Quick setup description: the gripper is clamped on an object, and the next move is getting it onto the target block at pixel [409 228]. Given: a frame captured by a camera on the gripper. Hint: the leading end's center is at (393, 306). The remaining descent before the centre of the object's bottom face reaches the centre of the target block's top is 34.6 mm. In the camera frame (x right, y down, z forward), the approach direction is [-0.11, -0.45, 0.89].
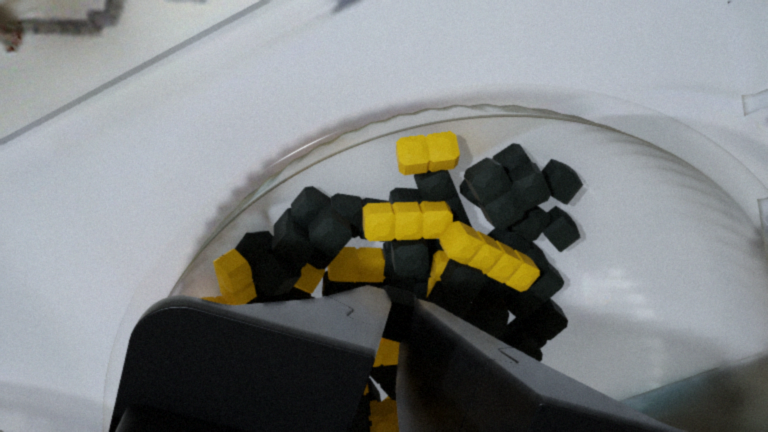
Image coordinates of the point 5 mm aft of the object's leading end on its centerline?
(393, 317)

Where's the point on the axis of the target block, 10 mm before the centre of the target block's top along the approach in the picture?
(415, 248)

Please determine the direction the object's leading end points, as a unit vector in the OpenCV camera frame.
[0.02, -0.37, 0.93]

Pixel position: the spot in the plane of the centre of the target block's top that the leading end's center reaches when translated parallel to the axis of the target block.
(376, 228)

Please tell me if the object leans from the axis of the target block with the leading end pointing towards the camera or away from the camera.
Away

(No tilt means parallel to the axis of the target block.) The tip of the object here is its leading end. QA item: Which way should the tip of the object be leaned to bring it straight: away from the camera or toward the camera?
The tip should be leaned 7° toward the camera.

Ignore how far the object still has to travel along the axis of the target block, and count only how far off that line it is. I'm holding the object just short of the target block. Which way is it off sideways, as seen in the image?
Left.

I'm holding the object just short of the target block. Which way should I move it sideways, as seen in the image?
Right.

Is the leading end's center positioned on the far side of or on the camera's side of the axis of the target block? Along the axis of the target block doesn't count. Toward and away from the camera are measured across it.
Camera's side

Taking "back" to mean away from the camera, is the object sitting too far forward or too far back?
too far forward

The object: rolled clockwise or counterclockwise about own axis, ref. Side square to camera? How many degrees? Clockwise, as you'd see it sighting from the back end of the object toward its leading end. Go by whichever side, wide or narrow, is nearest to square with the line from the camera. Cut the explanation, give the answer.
Clockwise, 17°
